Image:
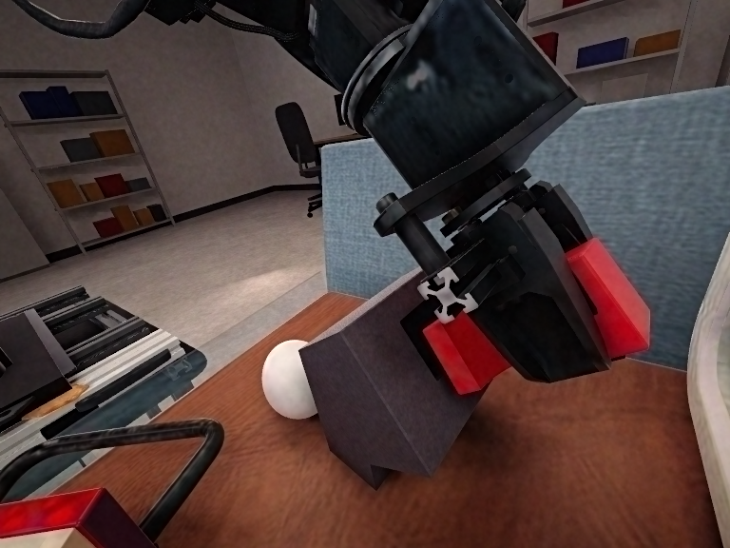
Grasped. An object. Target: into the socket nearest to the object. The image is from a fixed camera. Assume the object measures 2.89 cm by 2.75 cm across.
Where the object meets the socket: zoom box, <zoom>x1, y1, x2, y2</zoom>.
<zoom>340, 158, 730, 548</zoom>
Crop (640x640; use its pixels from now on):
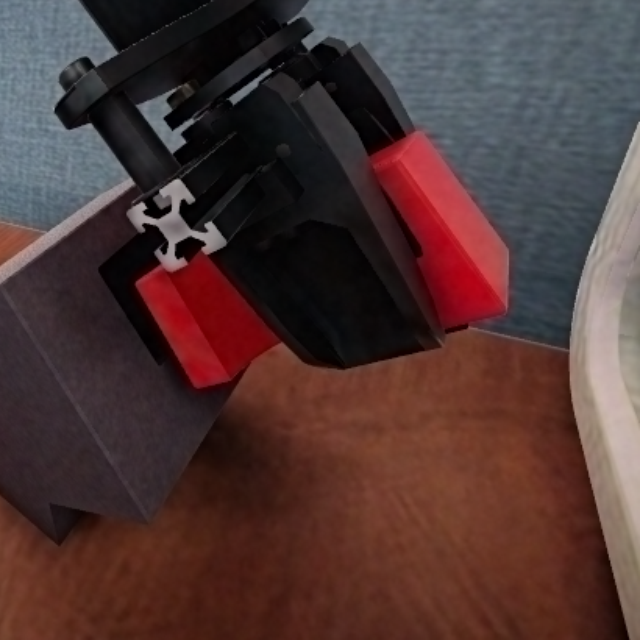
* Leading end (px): (190, 310)
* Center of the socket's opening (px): (158, 286)
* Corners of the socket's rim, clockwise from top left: (96, 269), (158, 215), (213, 300), (159, 367)
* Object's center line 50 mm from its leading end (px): (399, 231)
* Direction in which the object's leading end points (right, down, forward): [-0.57, 0.46, 0.69]
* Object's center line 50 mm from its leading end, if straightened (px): (406, 262)
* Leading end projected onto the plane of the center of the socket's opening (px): (174, 314)
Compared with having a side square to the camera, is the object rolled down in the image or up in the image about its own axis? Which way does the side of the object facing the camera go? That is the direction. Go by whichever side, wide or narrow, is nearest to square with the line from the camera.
Down
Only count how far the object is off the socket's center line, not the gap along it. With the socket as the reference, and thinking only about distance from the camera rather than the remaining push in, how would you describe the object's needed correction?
Closer to the camera
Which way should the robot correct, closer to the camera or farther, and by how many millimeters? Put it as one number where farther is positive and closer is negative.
-2.4 mm
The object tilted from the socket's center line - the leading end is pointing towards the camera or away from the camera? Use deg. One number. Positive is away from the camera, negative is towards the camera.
-5
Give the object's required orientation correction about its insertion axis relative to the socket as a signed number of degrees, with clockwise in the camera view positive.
-8°
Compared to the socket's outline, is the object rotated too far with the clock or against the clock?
with
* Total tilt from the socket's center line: 8°
